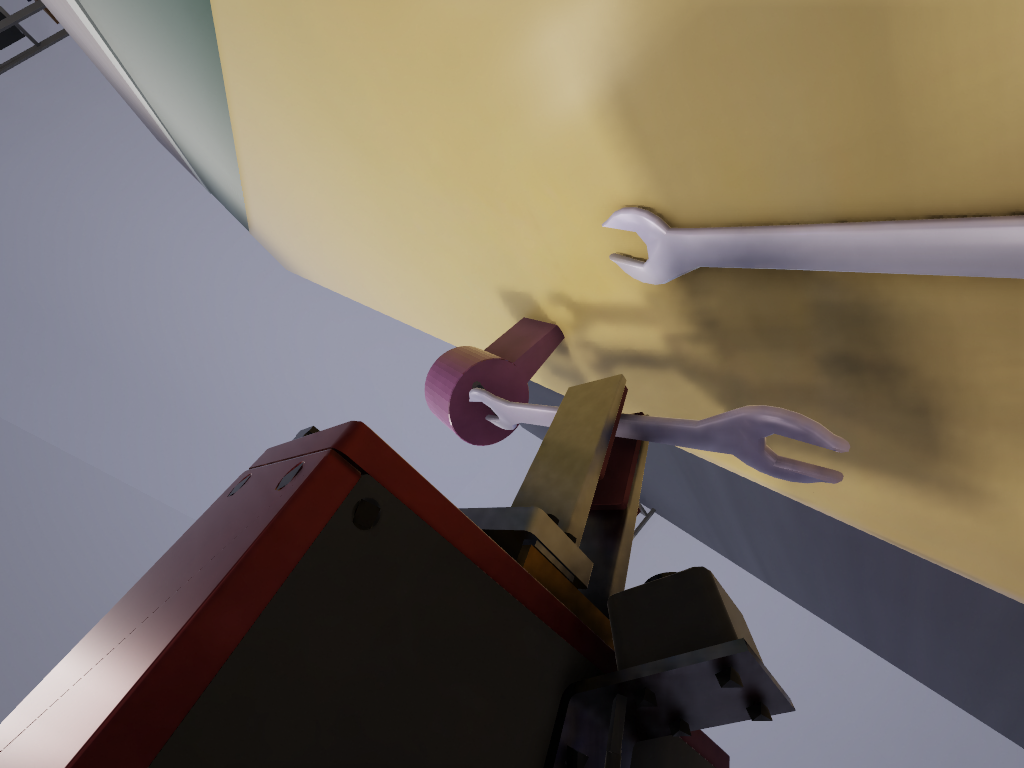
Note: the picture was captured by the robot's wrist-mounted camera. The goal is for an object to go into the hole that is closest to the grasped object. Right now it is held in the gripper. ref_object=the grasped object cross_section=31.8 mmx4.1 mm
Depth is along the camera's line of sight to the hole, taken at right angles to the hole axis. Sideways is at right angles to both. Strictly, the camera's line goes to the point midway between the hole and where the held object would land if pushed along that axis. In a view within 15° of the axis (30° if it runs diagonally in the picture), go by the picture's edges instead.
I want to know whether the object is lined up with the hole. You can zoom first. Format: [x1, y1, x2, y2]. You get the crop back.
[420, 320, 610, 510]
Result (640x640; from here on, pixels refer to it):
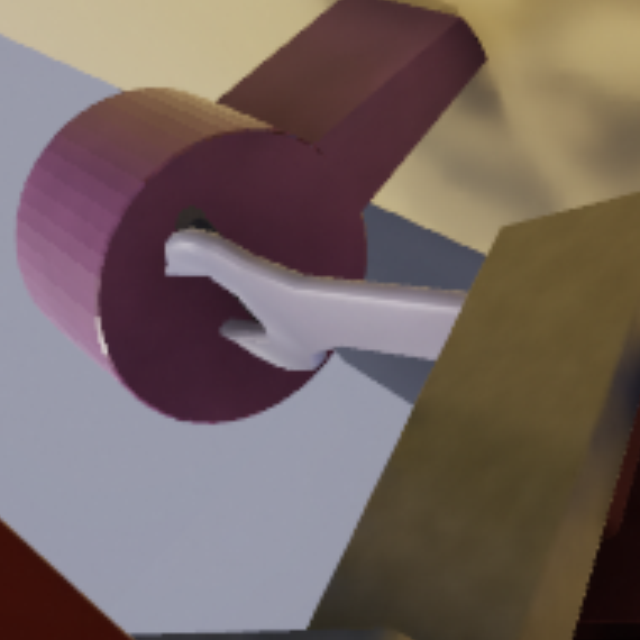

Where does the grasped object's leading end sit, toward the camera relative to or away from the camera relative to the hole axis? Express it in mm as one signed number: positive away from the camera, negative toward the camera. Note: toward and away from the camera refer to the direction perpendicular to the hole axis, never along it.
-16

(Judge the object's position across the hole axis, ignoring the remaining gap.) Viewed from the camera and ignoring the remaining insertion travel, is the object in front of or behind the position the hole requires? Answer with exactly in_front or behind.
in_front

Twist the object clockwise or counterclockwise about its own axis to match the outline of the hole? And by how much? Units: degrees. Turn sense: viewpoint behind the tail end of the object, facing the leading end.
Counterclockwise, 1°
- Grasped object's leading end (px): (196, 295)
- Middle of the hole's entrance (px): (239, 280)
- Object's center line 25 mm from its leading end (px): (275, 305)
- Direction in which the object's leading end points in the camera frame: [-0.57, -0.02, 0.82]
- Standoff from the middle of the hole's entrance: 15 mm
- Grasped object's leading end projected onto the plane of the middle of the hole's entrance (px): (158, 269)
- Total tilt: 14°
